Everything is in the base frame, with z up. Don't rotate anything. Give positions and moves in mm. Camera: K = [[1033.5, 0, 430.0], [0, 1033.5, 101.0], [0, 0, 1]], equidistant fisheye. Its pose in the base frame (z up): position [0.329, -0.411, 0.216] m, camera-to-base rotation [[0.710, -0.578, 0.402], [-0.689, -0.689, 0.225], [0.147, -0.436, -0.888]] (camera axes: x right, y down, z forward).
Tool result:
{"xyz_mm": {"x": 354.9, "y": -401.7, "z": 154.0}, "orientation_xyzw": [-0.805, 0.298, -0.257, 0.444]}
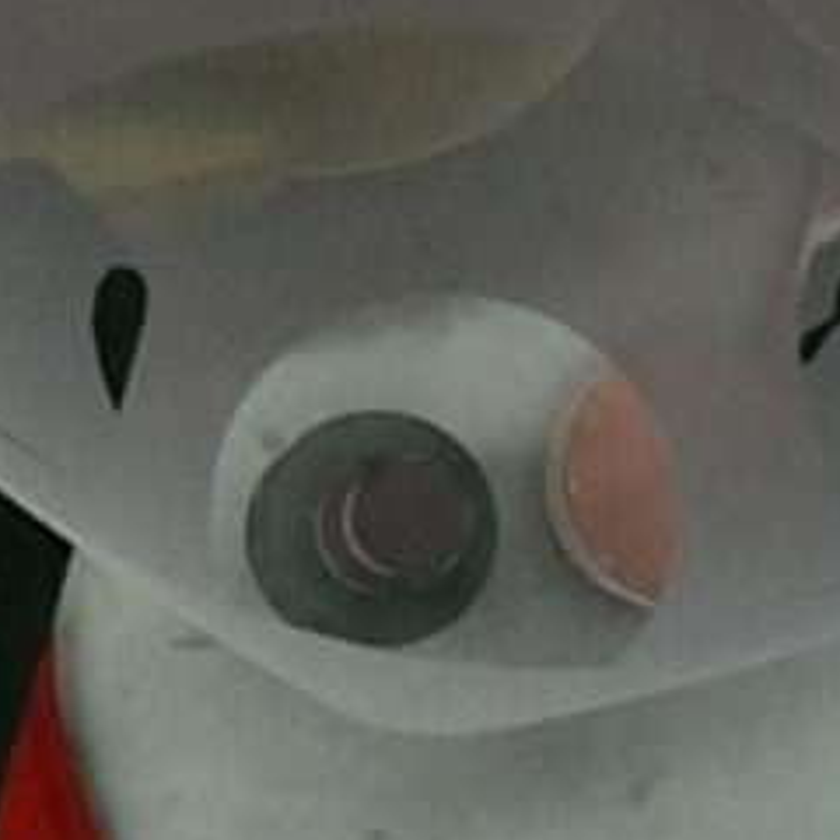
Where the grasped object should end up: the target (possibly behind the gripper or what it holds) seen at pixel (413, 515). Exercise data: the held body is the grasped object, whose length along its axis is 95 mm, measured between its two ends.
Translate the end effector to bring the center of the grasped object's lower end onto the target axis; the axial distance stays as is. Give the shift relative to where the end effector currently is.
{"x": 0.0, "y": 0.2, "z": 0.0}
